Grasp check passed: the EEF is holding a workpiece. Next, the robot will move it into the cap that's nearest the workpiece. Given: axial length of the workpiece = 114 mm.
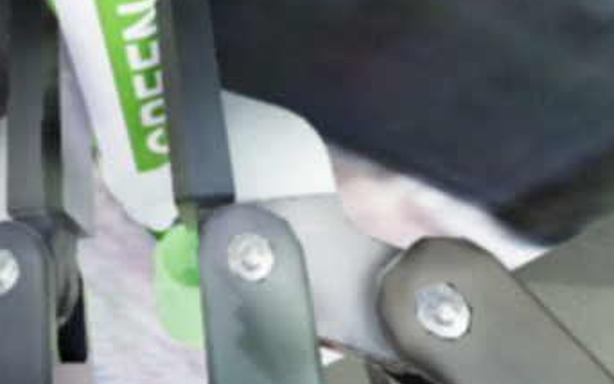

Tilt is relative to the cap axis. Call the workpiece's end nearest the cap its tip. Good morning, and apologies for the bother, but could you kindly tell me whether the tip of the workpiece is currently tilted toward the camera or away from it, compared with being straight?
Away

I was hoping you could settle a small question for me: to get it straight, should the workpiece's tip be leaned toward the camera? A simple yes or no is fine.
Yes

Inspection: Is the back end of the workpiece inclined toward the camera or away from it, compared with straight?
The back end is inclined 2° toward the camera.

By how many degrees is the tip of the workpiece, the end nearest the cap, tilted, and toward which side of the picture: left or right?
4° to the right

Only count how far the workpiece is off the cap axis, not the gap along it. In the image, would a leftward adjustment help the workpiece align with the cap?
No

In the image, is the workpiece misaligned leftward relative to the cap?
Yes
